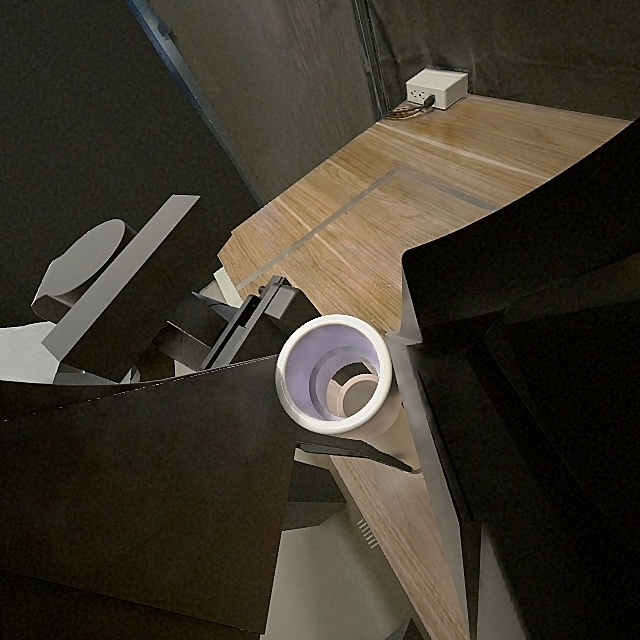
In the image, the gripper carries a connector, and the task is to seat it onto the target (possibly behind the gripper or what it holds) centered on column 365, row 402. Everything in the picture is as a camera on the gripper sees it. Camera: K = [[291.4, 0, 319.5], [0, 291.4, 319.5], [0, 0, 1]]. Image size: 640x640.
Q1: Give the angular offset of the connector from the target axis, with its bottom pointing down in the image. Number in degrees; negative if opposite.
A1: -8
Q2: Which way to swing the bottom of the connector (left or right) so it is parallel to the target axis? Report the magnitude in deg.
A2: Right, 4°
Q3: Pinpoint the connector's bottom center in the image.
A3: [359, 395]
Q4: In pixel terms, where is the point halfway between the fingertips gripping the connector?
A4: [340, 353]
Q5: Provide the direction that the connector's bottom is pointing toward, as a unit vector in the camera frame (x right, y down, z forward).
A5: [0.30, 0.39, 0.87]
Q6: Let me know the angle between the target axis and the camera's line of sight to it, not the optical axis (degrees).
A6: 21°
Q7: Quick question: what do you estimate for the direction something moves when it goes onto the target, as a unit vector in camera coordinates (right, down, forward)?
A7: [0.37, 0.50, 0.79]
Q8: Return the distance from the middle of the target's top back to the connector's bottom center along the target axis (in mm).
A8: 11.4 mm
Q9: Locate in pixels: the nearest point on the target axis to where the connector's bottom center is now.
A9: [358, 394]
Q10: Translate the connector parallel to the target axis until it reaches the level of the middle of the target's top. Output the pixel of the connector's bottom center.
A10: [365, 403]
